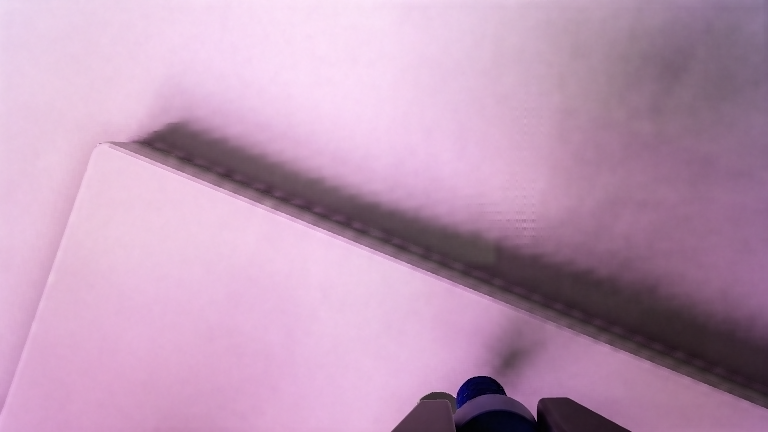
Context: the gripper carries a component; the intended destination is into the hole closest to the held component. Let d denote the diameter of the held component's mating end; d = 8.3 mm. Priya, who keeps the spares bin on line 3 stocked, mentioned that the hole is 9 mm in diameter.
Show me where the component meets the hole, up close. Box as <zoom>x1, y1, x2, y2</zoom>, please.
<zoom>370, 232, 570, 432</zoom>
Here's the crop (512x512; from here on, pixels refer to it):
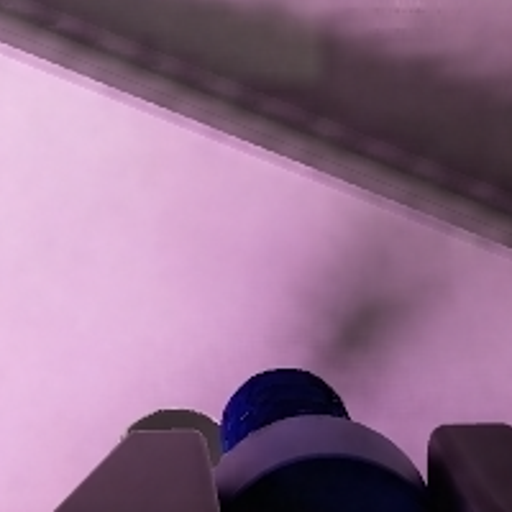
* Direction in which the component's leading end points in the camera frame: [0.05, -0.03, 1.00]
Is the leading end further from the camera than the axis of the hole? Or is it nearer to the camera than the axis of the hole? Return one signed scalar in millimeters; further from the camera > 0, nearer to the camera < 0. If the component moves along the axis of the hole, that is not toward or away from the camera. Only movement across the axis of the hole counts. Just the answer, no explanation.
-5.6
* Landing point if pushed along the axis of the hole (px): (282, 399)
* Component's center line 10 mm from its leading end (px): (297, 474)
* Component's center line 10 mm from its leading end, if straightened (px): (287, 480)
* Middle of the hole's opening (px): (177, 475)
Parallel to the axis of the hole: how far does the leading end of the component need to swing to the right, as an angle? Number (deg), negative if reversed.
3
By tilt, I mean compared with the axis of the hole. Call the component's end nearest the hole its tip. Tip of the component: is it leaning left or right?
Left.
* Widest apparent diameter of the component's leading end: 132 px
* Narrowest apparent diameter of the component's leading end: 127 px
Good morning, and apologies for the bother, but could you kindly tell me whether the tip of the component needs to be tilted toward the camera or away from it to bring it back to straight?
Toward
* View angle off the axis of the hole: 18°
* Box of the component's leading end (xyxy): [220, 365, 349, 493]
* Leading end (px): (284, 429)
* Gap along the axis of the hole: 6.7 mm
